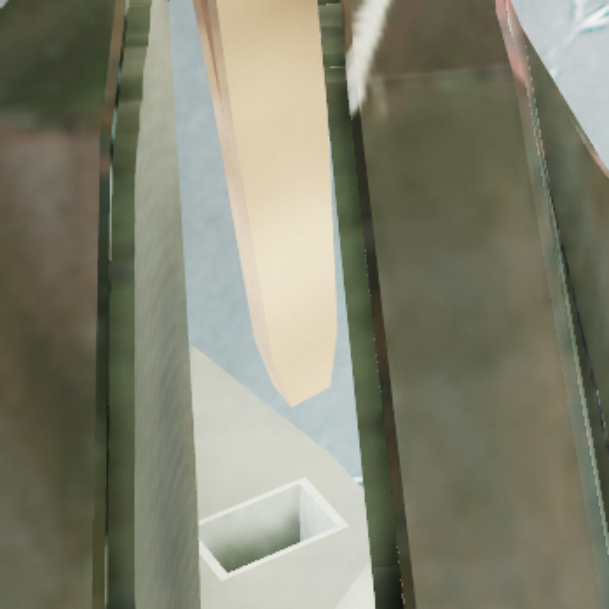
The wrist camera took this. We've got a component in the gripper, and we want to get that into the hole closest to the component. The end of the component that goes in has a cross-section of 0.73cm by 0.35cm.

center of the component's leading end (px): (301, 386)

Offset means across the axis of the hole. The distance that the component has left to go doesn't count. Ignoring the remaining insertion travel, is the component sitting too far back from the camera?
Yes.

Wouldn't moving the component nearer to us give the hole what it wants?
Yes
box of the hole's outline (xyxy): [190, 483, 338, 573]

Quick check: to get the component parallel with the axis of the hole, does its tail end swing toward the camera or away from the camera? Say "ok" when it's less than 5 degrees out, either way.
away
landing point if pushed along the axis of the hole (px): (302, 502)
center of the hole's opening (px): (264, 527)
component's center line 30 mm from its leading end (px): (265, 65)

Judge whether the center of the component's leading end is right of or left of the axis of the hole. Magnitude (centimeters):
right, 0.28 cm

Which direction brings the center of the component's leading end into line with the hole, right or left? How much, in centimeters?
left, 0.28 cm
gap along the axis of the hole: 1.07 cm

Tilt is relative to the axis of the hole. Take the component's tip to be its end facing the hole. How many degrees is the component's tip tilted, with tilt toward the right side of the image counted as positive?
4°

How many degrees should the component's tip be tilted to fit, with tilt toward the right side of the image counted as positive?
-4°
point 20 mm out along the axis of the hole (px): (260, 302)
